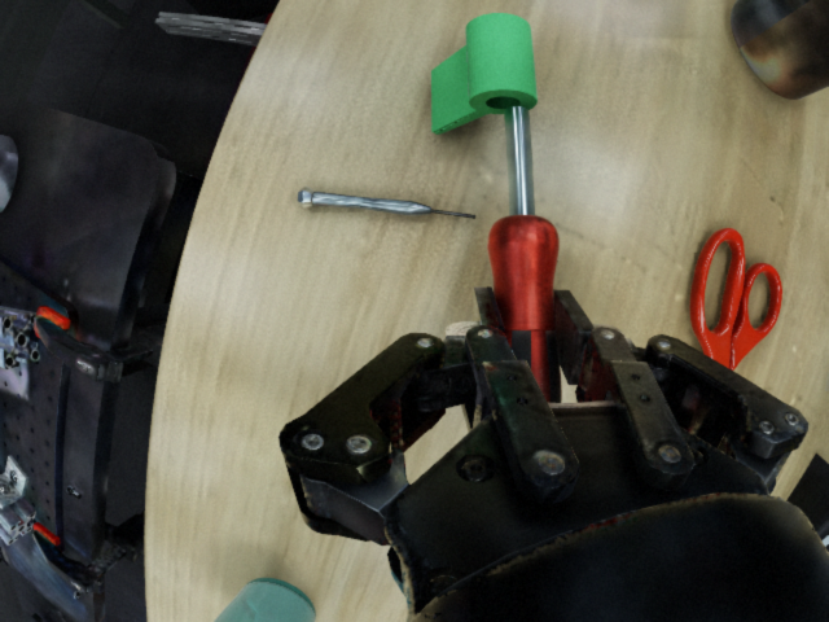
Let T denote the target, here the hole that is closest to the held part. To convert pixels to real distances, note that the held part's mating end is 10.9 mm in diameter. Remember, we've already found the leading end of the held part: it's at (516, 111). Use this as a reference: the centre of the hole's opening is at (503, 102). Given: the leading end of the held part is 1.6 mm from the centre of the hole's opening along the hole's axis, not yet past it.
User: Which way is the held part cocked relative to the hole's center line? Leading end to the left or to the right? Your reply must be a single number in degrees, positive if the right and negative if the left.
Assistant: -1
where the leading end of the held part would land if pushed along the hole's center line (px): (516, 108)
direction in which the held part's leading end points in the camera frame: [0.00, -1.00, 0.02]
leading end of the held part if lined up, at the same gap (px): (503, 106)
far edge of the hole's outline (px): (503, 109)
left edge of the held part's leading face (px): (504, 111)
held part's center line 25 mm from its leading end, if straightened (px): (518, 166)
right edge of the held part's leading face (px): (528, 111)
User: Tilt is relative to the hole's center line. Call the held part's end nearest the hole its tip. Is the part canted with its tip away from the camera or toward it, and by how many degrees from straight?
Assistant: Tip away from the camera, 7°
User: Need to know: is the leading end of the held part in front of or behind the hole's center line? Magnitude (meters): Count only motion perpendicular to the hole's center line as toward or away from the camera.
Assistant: 0.0063 m behind
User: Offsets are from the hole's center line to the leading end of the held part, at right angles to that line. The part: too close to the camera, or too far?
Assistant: Too far
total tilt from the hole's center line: 7°
